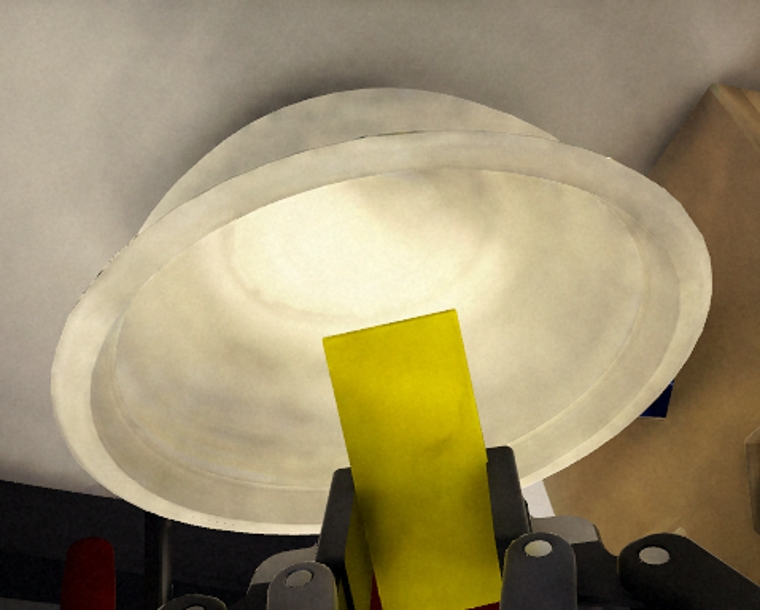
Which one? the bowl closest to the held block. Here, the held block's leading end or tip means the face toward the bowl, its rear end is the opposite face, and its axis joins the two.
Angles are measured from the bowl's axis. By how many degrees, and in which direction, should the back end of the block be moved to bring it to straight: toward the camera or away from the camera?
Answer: 25°, away from the camera
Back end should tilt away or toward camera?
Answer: away
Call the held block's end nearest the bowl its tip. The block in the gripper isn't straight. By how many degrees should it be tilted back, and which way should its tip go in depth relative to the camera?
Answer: 25°, tip toward the camera
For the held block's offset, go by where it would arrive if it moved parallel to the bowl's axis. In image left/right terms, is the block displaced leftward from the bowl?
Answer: No
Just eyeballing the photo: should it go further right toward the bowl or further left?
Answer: It should go further left.
